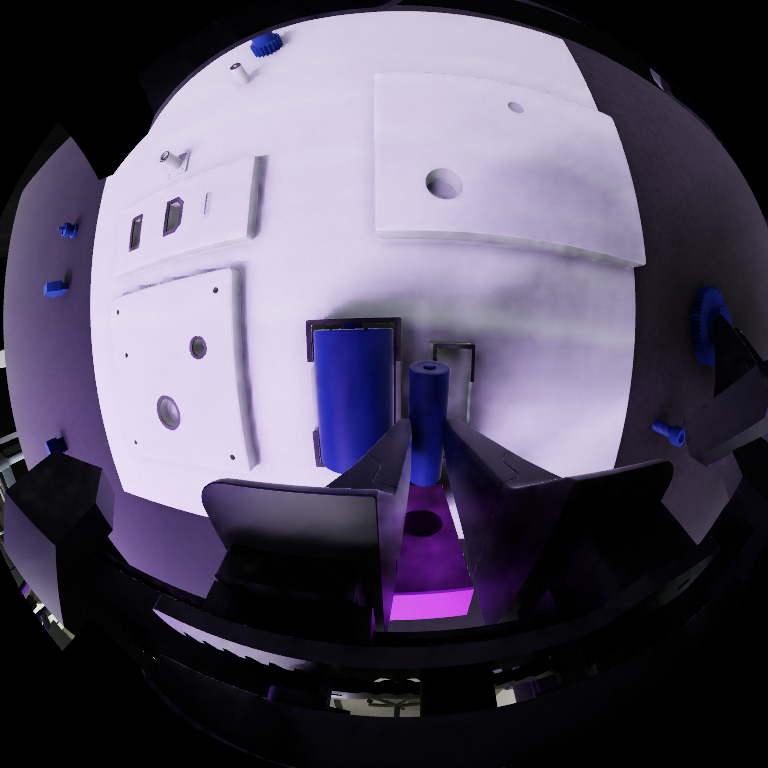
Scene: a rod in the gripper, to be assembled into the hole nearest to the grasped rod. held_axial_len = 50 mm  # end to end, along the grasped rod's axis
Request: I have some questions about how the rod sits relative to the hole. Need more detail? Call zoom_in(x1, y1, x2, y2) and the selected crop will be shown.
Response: zoom_in(260, 320, 550, 610)
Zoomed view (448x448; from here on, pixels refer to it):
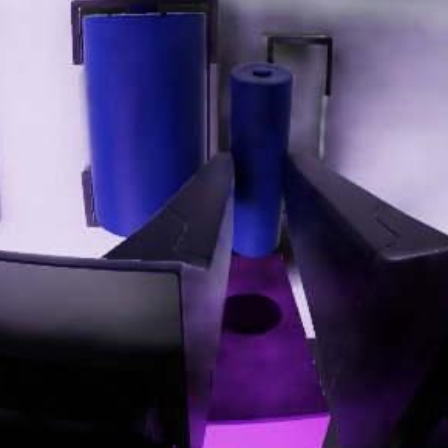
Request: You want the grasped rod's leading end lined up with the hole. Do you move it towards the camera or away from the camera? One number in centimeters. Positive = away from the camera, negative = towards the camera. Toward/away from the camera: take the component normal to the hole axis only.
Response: -0.75
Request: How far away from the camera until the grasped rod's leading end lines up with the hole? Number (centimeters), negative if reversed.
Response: -0.75
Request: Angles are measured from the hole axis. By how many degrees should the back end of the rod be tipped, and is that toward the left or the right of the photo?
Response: 2°, toward the left.
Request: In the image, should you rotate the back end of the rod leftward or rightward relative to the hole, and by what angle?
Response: Leftward, 2°
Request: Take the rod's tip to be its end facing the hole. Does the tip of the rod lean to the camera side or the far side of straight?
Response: It leans to the far side, by 12°.
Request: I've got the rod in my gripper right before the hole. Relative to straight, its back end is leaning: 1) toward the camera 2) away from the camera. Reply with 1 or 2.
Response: 1
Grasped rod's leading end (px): (252, 240)
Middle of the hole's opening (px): (248, 312)
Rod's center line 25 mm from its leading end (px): (257, 165)
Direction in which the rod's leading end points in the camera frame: [0.02, 0.91, 0.40]
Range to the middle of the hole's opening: 13.1 cm
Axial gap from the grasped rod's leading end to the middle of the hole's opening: 2.01 cm
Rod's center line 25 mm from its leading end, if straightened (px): (255, 156)
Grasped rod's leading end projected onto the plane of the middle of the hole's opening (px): (250, 297)
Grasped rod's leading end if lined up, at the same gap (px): (251, 254)
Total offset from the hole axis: 0.75 cm
